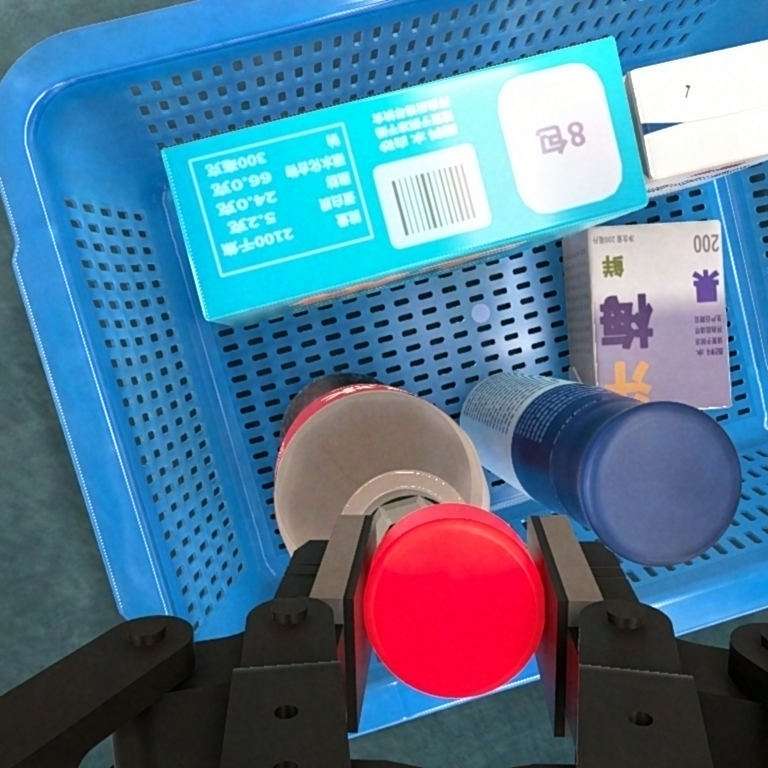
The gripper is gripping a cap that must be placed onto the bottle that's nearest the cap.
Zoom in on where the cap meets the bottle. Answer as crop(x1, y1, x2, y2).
crop(330, 450, 640, 760)
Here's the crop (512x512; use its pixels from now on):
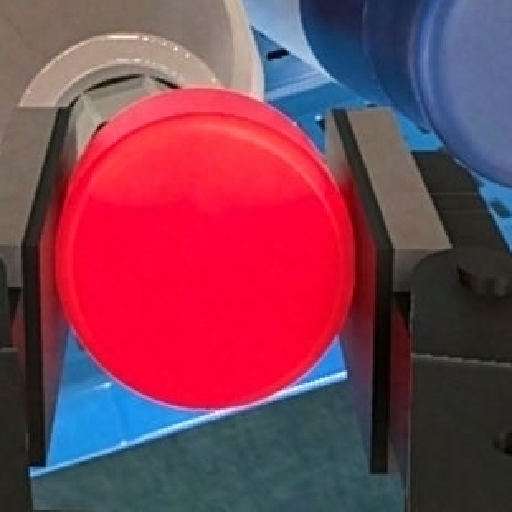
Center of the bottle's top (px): (149, 187)
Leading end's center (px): (200, 219)
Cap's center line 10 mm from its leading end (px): (203, 246)
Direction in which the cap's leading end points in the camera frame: [0.04, -0.04, 1.00]
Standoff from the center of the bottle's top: 27.2 mm
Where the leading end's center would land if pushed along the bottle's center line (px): (158, 156)

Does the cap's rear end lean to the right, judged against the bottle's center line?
No

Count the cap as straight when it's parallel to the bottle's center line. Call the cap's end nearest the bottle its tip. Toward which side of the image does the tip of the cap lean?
Right

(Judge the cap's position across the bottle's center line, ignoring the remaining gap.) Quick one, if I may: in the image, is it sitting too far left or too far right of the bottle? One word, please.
right

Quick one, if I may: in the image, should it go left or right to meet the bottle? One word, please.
left

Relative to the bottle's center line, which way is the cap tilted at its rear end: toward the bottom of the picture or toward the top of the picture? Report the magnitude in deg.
1° up

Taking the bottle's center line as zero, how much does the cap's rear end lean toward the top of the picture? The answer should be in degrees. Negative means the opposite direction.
1

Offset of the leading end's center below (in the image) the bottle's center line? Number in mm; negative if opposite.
-4.0
